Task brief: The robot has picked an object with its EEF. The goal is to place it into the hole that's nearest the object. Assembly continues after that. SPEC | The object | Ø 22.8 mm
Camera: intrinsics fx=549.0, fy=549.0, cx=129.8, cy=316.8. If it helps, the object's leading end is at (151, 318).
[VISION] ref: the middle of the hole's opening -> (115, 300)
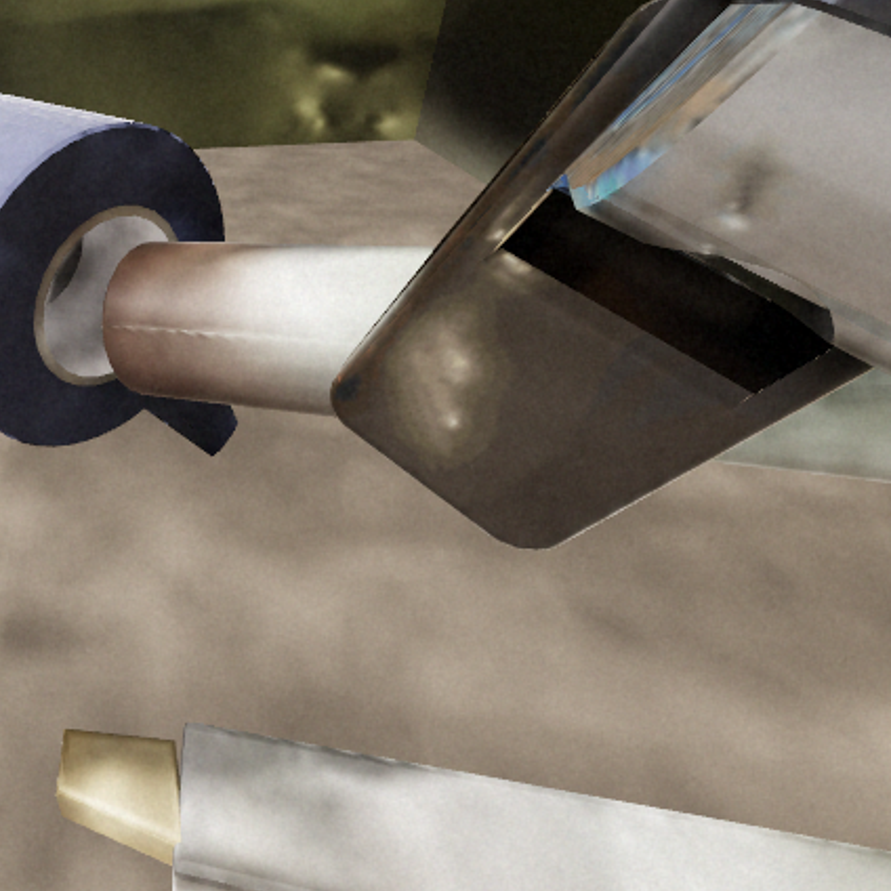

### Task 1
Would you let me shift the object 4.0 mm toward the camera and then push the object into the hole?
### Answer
No. Tilt the object's back end 18.9° down in the image, pivoting on its leading end. Then make that move, and push it straight in.
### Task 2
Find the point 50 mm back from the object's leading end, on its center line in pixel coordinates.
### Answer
(585, 351)
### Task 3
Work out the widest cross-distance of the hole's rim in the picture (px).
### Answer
172 px
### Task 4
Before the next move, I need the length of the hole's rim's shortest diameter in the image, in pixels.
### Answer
118 px
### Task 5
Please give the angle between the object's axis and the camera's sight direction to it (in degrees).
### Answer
52.7°
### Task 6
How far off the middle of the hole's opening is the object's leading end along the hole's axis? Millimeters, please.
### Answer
4.5 mm
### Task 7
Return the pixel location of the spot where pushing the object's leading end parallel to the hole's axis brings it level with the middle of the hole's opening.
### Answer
(131, 307)
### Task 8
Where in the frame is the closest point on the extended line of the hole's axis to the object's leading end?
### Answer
(135, 311)
